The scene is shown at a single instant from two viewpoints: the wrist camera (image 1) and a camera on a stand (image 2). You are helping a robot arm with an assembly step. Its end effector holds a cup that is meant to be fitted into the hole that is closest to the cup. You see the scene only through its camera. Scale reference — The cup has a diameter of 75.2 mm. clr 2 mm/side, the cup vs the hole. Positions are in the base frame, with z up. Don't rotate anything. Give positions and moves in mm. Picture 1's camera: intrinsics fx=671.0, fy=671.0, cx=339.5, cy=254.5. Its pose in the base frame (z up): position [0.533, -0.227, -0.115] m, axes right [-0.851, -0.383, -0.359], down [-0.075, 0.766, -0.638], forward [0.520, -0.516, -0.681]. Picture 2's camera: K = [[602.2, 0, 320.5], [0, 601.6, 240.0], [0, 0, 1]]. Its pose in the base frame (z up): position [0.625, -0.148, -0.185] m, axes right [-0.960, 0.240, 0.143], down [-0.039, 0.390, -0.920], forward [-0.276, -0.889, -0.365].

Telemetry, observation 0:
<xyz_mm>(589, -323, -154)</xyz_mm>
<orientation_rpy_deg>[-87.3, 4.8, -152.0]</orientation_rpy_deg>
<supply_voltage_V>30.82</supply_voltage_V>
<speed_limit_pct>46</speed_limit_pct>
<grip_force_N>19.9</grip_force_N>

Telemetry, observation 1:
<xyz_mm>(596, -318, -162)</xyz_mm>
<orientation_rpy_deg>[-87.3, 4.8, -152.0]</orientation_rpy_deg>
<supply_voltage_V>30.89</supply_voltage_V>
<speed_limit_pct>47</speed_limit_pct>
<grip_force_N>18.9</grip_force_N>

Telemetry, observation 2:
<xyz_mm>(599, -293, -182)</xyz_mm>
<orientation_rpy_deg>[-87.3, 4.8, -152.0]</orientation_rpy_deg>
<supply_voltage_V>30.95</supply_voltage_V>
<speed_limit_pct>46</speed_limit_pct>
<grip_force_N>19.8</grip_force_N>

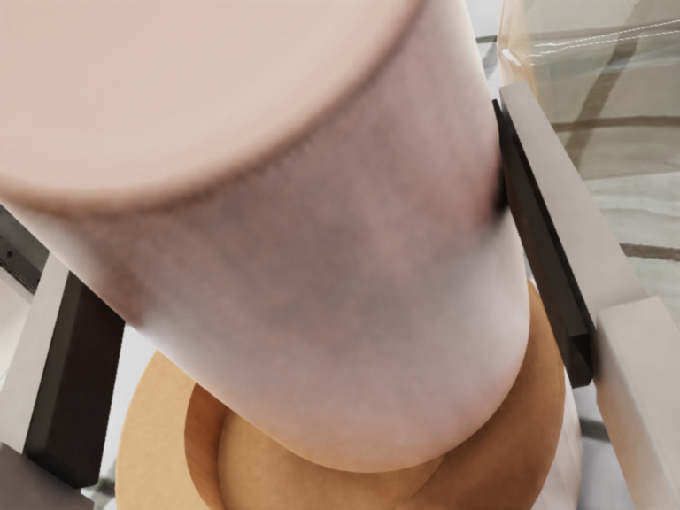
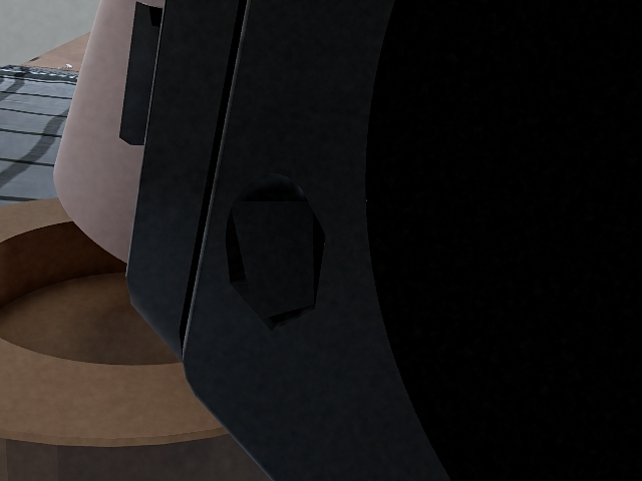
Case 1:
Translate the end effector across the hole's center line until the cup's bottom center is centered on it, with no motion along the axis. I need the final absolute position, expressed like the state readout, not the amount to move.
(613, -278, -182)

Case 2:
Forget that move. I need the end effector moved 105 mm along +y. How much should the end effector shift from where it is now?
(0, 105, 0)
